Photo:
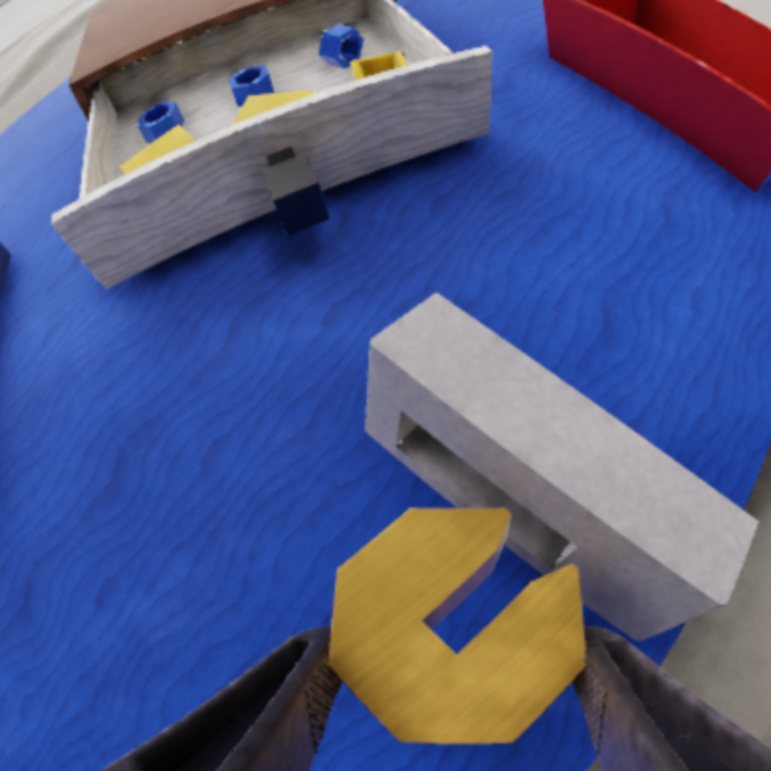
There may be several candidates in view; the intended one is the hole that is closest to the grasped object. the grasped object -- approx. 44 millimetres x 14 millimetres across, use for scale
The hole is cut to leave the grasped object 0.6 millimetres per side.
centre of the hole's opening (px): (478, 493)
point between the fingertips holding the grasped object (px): (457, 657)
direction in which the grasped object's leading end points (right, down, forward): [0.71, -0.54, 0.46]
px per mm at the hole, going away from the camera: 2.2
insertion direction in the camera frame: [0.62, -0.51, 0.60]
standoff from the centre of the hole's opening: 3.3 mm
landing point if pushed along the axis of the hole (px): (546, 537)

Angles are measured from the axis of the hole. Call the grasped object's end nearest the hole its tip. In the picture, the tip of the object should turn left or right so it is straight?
left

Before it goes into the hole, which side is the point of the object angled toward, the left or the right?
It's angled toward the right.

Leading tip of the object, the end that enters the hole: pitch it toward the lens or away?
Away

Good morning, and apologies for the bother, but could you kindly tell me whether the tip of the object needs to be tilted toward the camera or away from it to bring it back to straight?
Away

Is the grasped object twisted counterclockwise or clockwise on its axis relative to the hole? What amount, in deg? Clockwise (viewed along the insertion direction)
counterclockwise, 8.1 degrees

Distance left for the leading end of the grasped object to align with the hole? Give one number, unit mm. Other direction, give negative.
16.7
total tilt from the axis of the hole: 10.0 degrees
